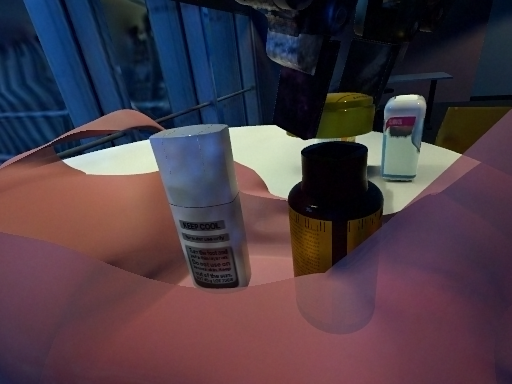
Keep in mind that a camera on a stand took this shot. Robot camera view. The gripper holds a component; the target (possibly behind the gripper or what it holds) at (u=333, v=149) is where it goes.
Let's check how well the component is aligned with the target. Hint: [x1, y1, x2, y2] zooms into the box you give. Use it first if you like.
[250, 60, 380, 190]
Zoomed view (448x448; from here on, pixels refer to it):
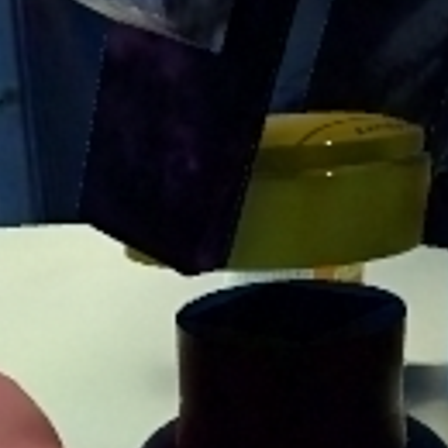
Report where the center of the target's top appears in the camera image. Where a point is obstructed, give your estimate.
(287, 310)
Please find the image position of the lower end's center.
(267, 244)
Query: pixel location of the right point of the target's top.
(407, 304)
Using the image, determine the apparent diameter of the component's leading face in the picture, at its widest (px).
296
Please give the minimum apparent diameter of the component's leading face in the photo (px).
46
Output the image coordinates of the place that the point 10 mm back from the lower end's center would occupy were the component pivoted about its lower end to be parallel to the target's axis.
(266, 172)
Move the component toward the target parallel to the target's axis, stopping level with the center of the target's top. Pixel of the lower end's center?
(268, 307)
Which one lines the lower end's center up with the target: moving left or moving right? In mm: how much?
2.6 mm right
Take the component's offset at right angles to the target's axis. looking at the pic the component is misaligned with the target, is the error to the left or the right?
to the left
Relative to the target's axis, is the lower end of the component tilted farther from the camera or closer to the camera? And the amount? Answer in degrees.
5° closer
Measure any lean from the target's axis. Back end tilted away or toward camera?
away
